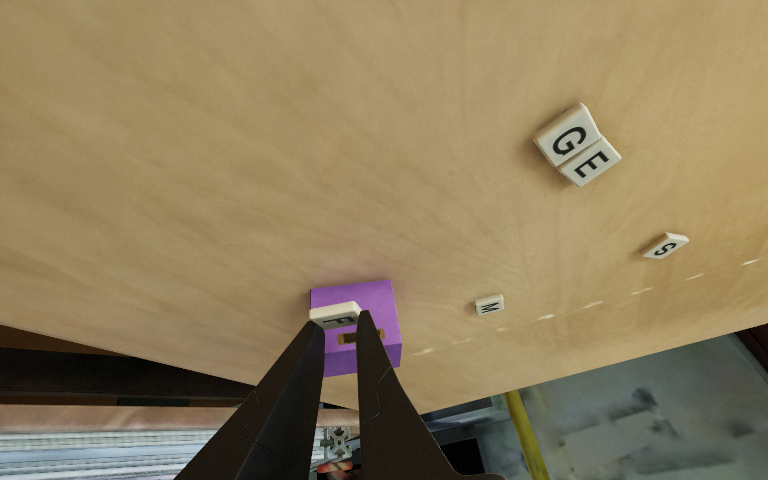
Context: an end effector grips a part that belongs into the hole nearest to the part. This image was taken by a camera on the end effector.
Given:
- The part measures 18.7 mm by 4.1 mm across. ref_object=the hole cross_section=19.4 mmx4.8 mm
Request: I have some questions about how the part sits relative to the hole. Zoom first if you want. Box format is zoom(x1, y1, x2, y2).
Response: zoom(290, 280, 390, 380)
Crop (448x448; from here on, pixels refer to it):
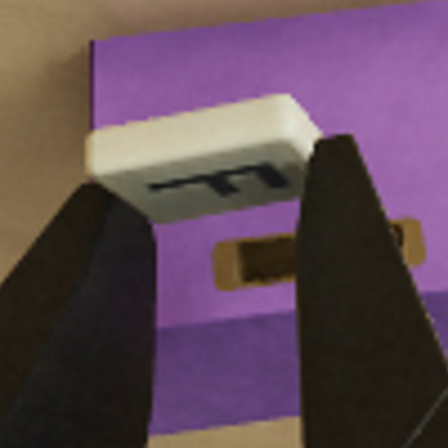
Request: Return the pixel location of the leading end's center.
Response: [247, 189]
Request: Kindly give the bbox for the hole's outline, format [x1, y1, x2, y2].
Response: [230, 222, 407, 285]
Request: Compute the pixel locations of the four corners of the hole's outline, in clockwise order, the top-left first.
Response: [230, 244], [402, 222], [407, 262], [233, 285]
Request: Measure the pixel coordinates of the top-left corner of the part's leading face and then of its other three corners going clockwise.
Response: [153, 186], [340, 150], [345, 193], [154, 229]
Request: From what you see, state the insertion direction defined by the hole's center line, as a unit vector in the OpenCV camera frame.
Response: [0.00, 0.63, 0.78]
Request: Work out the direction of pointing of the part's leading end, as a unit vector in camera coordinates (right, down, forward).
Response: [0.18, 0.47, 0.86]
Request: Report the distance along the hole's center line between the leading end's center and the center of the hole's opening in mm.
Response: 26.9 mm
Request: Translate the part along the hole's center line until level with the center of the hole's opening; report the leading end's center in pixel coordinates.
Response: [271, 297]
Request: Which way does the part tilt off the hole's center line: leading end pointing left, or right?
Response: right
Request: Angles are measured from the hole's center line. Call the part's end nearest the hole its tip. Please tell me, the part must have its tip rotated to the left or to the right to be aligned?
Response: To the left.
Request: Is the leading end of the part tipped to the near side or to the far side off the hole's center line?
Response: far side
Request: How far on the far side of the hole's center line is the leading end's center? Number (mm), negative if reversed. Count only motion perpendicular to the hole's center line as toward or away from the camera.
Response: -3.7
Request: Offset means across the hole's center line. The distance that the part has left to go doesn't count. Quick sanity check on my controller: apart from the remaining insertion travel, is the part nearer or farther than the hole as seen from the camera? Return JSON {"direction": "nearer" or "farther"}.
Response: {"direction": "nearer"}
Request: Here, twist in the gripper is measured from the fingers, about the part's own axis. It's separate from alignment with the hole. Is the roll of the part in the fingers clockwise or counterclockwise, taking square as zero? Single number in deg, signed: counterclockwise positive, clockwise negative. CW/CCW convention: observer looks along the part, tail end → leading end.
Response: +1
